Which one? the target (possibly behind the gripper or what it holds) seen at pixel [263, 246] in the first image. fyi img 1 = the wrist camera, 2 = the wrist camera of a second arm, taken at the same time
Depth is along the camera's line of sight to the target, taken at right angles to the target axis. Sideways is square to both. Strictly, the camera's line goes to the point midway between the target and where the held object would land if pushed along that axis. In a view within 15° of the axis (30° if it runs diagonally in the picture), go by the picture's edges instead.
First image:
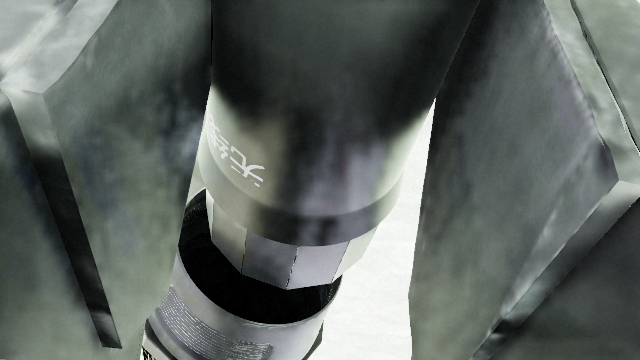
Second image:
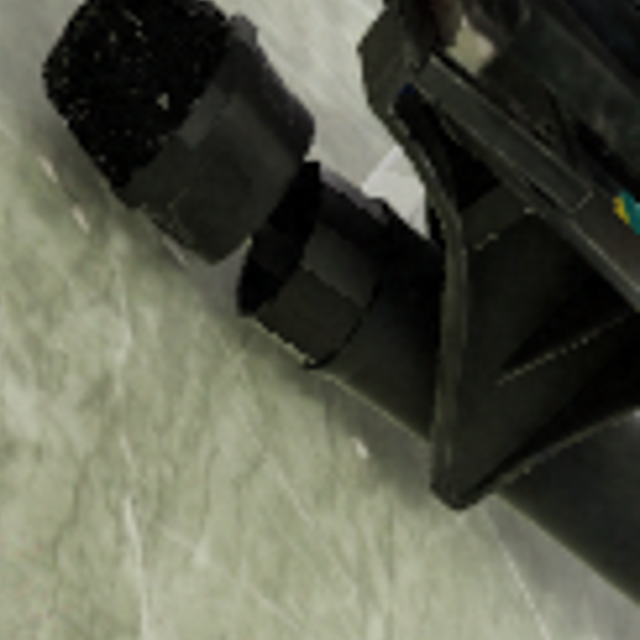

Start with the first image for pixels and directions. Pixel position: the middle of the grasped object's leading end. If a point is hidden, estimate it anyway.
[290, 213]
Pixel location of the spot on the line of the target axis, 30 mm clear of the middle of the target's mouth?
[310, 162]
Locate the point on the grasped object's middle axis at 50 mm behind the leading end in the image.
[329, 41]
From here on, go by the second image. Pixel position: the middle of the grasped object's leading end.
[278, 238]
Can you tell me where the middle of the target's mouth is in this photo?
[259, 191]
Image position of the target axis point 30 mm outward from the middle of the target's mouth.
[345, 285]
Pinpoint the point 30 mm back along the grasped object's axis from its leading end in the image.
[372, 303]
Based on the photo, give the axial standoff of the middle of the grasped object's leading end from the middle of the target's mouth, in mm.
10 mm
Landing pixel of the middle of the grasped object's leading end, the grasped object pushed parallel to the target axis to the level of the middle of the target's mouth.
[249, 207]
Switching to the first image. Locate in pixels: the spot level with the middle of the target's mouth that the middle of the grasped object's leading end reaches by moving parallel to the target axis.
[276, 237]
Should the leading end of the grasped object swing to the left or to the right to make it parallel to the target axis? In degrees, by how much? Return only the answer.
left, 10 degrees
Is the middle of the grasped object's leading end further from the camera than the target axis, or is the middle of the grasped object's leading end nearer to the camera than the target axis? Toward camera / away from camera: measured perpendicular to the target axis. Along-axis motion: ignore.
further
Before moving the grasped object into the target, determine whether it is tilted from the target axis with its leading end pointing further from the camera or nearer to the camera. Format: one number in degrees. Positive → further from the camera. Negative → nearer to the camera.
11
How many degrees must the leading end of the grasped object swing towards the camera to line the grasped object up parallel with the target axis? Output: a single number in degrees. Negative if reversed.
11
